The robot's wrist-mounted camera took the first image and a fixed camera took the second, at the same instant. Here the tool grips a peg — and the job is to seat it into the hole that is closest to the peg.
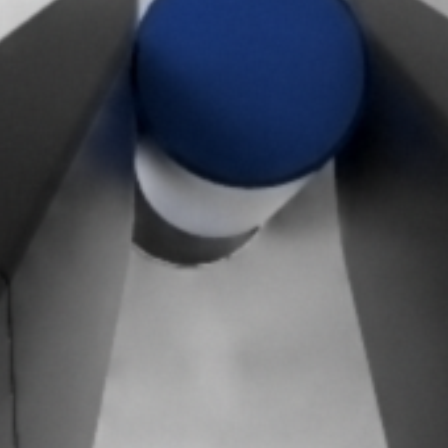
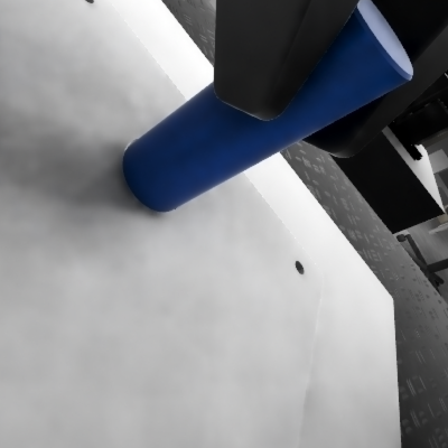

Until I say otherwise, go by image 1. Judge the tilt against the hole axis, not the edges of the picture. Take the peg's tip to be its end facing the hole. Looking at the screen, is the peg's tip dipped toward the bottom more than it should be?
Yes

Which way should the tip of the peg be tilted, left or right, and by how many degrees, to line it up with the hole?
Right, 2 degrees

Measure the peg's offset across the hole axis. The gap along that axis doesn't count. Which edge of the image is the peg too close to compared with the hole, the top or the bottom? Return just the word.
top

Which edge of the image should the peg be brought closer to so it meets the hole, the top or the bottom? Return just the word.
bottom

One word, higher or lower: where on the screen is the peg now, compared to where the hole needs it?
higher

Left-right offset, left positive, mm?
-2.7 mm

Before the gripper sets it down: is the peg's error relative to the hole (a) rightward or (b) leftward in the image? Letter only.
a

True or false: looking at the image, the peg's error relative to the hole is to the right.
True
